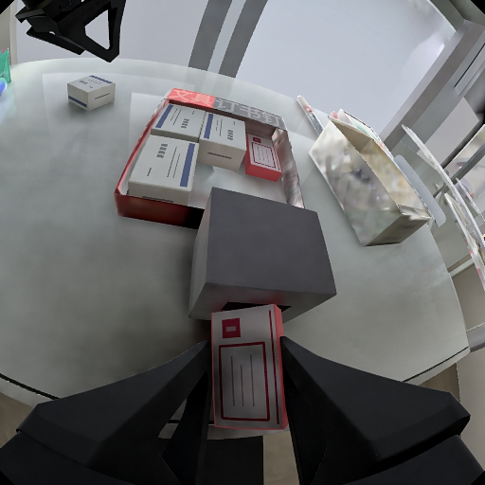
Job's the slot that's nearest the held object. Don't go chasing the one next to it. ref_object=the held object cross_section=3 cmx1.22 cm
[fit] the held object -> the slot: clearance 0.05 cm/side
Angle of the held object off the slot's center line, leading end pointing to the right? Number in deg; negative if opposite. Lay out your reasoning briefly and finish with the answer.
Leading end at (246, 311)
50 mm back along its center line: (252, 419)
If it were straight, that would be at (250, 420)
The difference has a component of 2.1 px to the right
At about 2.41 px/mm, that's 2.1 / 2.41 = 0.9 mm
Its back end leans asin(0.9 / 50) = 1° that way, so its leading end points to the left
Answer: -1
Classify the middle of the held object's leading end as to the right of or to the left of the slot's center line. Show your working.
Leading end at (246, 311), slot at (256, 308)
Gap along the axis ≈ 1.5 mm
Pushed straight in, it lands at (246, 308)
Its miss has a component of 10.2 px to the left
Scale that way ≈ 2.16 px/mm
Offset = 10.2 / 2.16 = 4.7 mm
Answer: left
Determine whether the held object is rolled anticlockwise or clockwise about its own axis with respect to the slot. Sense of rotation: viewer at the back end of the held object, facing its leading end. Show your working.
Across its leading end, its midline runs from (217, 315) to (278, 306)
Matched to the slot, that would run from (214, 310) to (275, 312)
So it's rolled about 41° anticlockwise
Answer: anticlockwise
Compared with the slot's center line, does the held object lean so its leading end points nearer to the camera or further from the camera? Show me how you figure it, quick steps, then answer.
If it were straight, the held object would be seen about 74° from end-on
It's seen about 76° from end-on
Its back end leans 76 - 74 = 2° further from the camera, so its leading end points nearer to the camera
Answer: nearer
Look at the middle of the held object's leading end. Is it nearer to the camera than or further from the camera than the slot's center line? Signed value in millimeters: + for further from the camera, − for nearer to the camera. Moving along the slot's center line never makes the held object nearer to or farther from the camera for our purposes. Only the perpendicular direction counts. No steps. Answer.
-1.0
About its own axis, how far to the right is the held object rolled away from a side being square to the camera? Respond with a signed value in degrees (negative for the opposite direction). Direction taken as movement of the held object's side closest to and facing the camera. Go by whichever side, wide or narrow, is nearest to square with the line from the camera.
-20
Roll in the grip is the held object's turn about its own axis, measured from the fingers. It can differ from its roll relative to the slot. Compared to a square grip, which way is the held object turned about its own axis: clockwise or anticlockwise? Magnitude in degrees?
anticlockwise, 19 deg
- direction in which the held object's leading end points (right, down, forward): [-0.05, -0.86, 0.51]
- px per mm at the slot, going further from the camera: 0.6
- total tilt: 3 deg
